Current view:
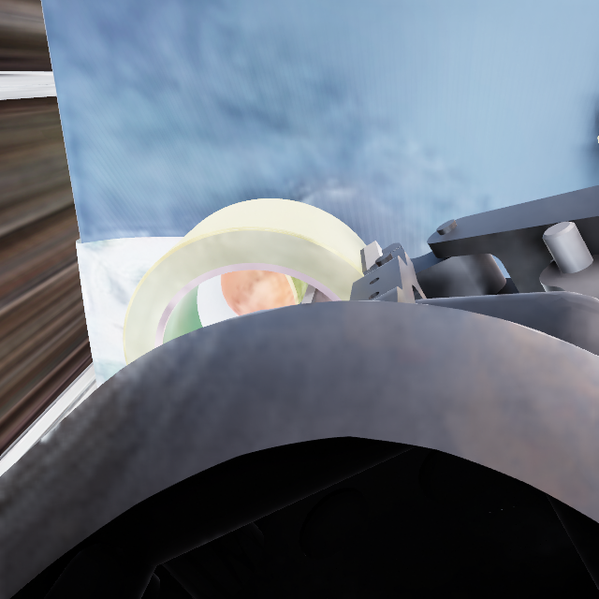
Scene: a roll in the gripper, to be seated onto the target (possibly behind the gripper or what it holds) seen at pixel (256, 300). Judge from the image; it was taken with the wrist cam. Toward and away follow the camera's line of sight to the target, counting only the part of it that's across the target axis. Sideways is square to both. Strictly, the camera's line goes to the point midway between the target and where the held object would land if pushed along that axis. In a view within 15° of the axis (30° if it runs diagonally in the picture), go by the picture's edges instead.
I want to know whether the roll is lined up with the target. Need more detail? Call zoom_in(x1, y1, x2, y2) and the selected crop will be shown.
zoom_in(80, 110, 450, 480)
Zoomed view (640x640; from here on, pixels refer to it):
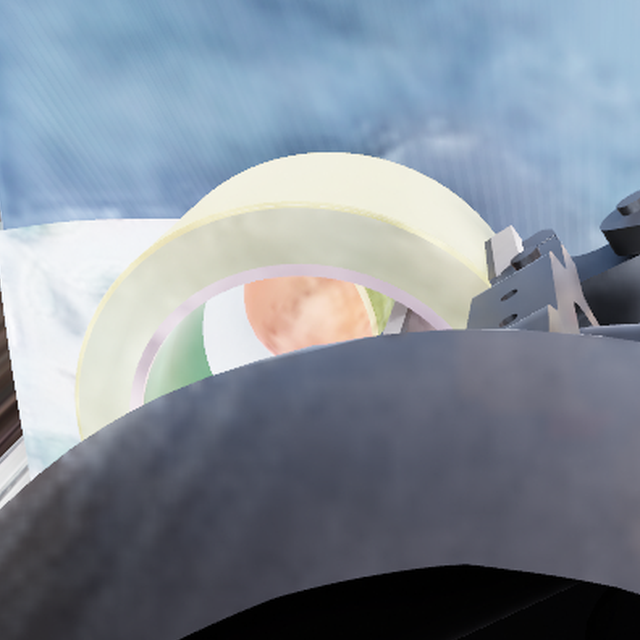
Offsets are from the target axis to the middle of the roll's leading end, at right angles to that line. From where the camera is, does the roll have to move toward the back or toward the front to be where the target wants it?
back
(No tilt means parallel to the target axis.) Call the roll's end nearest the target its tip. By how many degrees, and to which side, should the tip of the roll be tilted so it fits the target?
3° to the right
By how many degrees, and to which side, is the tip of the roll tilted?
3° to the left
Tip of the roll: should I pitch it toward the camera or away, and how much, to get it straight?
Toward, 4°
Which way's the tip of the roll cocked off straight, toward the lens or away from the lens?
Away
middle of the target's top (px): (305, 329)
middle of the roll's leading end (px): (337, 343)
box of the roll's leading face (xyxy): [150, 152, 529, 498]
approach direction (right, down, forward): [0.14, -0.45, 0.88]
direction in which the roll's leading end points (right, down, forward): [0.06, -0.41, 0.91]
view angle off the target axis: 30°
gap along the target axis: 7.4 mm
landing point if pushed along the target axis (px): (342, 331)
